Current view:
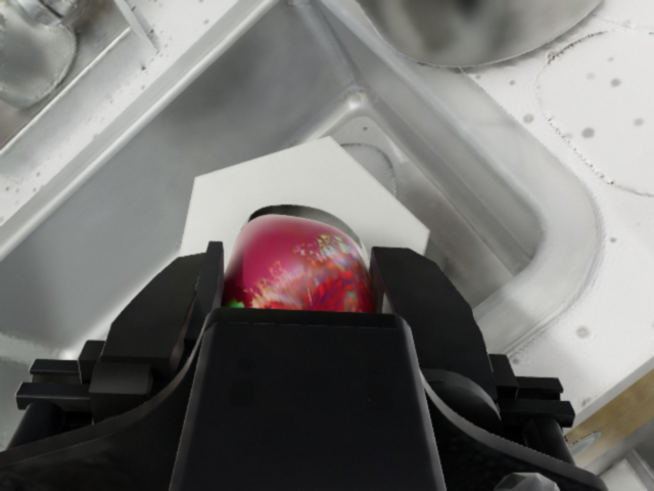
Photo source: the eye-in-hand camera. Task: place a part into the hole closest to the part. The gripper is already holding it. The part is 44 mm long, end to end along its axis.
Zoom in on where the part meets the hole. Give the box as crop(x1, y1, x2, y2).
crop(150, 150, 400, 400)
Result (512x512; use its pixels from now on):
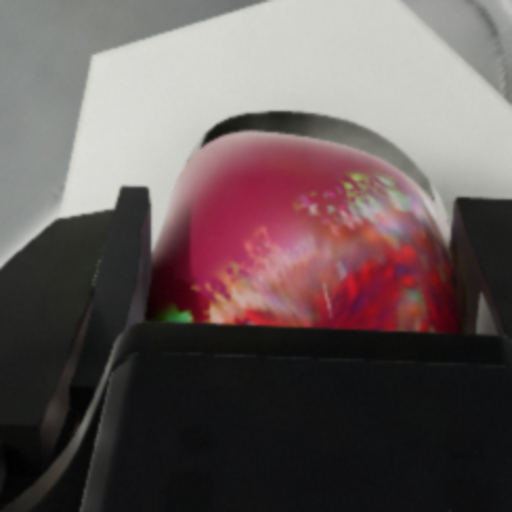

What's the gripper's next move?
It's lined up and straight, so slide it straight in.

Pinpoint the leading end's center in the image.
(301, 277)

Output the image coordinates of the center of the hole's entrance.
(304, 249)

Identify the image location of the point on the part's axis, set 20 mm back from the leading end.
(301, 305)

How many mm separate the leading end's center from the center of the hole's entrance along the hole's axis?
Unclear from nearly end-on: roughly 8 to 30 mm. A side view would settle it.

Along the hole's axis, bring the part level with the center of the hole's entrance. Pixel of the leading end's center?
(303, 247)

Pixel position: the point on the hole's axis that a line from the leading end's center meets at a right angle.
(303, 279)
